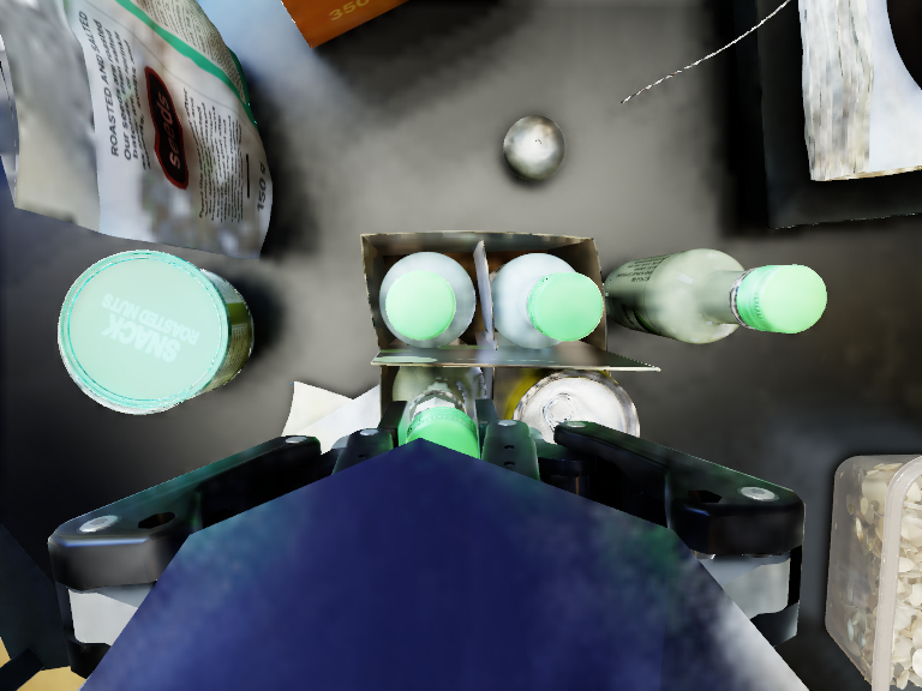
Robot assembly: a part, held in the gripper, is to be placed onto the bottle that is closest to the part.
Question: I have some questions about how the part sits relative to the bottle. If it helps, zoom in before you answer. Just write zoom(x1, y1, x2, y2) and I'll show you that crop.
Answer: zoom(400, 390, 530, 520)
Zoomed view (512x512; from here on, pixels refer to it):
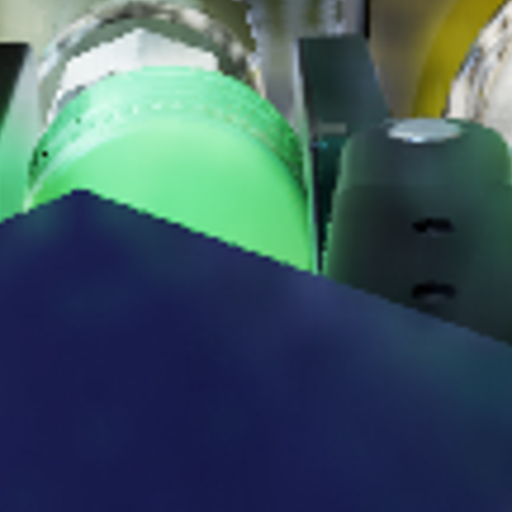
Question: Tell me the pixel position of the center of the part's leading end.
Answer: (170, 203)
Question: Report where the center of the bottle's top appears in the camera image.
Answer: (140, 165)
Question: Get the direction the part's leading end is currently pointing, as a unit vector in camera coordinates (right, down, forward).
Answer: [-0.03, -0.11, 0.99]
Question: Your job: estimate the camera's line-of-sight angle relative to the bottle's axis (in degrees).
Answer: 16
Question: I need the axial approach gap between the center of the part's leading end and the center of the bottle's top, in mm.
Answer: 13
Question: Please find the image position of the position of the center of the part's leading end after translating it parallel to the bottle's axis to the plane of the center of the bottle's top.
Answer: (172, 163)
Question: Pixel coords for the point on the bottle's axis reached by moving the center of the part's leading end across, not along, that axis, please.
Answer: (136, 205)
